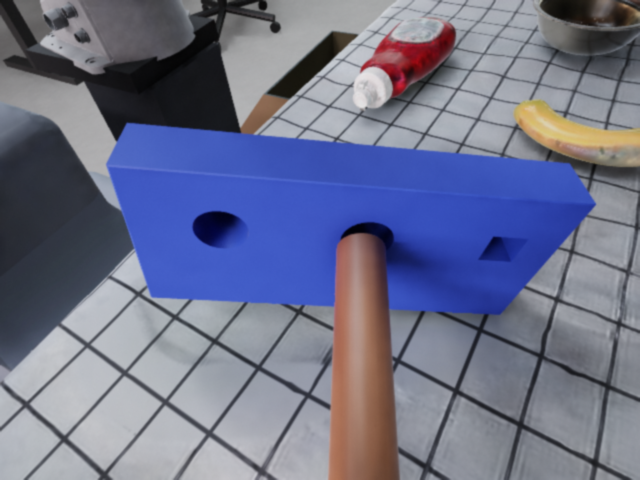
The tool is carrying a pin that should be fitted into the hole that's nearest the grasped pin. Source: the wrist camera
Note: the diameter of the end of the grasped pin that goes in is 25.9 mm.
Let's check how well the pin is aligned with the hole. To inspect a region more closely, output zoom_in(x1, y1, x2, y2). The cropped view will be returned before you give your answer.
zoom_in(240, 210, 460, 430)
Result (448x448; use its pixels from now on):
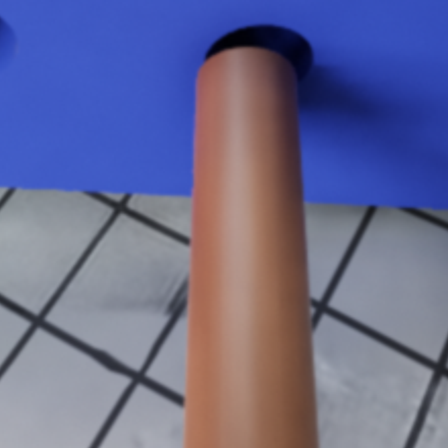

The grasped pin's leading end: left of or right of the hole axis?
Left

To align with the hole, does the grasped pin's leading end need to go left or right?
Right

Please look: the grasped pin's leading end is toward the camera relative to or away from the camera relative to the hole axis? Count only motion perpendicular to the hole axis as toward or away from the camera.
Away

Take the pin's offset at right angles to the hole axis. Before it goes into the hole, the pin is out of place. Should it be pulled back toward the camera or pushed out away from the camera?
Pulled back

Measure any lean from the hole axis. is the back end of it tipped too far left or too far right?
left

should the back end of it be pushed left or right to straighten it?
right

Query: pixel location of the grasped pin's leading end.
[246, 76]

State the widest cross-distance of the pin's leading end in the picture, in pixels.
99 px

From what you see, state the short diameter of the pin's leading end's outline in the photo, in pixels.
63 px

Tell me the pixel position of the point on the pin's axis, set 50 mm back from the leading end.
[248, 249]

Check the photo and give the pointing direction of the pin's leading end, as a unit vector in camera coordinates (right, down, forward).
[0.05, -0.76, 0.65]

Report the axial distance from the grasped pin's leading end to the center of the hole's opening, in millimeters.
2 mm

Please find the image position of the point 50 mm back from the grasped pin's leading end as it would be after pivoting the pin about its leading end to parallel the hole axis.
[265, 249]

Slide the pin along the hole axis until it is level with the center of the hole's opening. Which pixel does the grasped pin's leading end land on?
[245, 69]

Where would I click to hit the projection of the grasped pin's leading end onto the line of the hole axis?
[259, 69]

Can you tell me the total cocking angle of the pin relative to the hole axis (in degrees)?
4°
